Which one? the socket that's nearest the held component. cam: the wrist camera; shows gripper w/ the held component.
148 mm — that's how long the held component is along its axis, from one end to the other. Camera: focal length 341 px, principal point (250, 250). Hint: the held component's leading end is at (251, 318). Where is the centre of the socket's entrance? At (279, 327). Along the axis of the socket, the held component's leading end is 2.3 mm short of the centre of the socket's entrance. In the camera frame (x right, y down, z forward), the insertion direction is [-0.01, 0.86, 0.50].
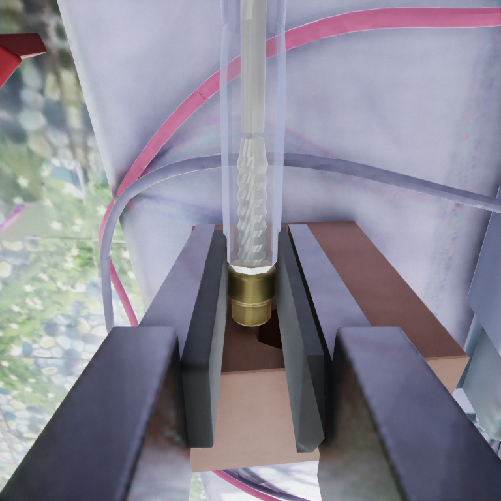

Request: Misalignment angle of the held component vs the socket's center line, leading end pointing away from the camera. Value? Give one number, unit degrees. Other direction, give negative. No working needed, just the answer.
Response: -9
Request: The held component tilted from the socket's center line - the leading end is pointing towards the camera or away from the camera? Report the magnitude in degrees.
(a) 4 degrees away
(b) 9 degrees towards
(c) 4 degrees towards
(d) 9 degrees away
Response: b
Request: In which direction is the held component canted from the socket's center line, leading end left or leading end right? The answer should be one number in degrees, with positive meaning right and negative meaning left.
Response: 1
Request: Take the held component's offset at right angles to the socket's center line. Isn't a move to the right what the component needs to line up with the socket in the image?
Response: Yes
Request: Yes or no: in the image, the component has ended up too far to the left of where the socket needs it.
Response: Yes
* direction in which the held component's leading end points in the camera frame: [0.00, 0.93, 0.36]
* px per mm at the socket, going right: 4.2
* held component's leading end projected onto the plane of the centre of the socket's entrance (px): (251, 325)
